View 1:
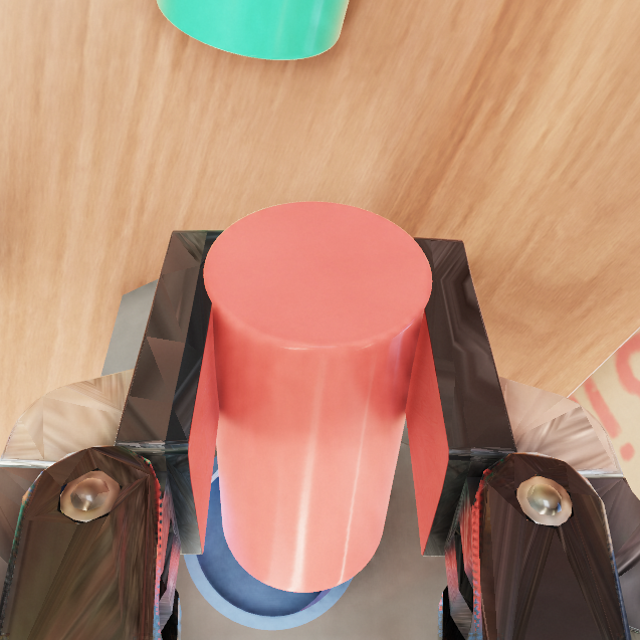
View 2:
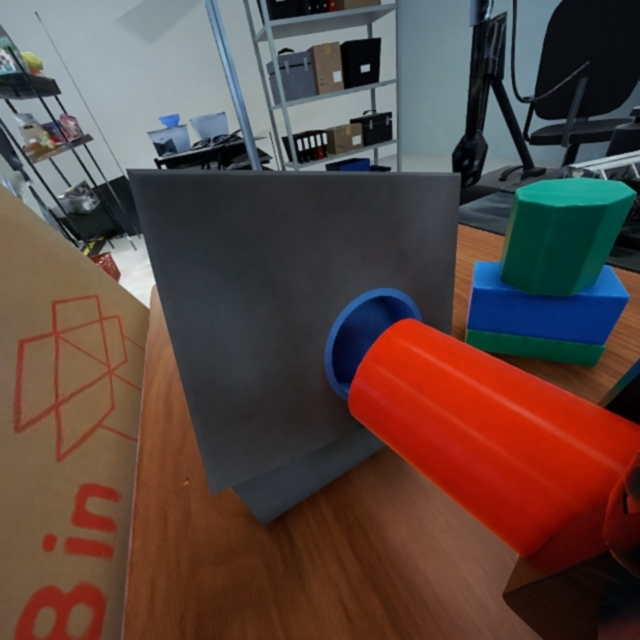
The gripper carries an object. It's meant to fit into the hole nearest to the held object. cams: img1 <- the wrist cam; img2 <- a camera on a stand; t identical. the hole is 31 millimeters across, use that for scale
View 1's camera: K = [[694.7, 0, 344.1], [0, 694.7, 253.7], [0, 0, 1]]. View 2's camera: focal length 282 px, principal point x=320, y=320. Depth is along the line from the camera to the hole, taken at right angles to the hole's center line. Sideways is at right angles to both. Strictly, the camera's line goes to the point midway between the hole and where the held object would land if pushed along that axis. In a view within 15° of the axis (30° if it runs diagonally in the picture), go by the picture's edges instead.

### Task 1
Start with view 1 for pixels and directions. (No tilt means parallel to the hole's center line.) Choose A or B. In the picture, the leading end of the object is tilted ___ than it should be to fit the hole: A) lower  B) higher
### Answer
A
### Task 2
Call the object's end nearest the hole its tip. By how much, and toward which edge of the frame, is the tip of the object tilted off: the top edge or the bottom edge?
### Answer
19° toward the bottom edge
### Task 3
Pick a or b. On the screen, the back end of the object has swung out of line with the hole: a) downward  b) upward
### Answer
b
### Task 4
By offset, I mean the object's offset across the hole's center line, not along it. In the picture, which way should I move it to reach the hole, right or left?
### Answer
left
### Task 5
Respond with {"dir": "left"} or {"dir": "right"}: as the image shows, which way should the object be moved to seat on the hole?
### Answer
{"dir": "left"}
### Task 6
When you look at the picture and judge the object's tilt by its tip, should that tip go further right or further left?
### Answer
The tip should go further left.
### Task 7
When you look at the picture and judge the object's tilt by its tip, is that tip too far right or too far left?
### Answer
The tip is too far right.
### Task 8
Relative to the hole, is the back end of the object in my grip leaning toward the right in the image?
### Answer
No
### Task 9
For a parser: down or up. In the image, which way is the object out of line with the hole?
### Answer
up
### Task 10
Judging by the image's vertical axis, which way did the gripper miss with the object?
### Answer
Up
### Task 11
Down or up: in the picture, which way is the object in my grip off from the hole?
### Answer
up
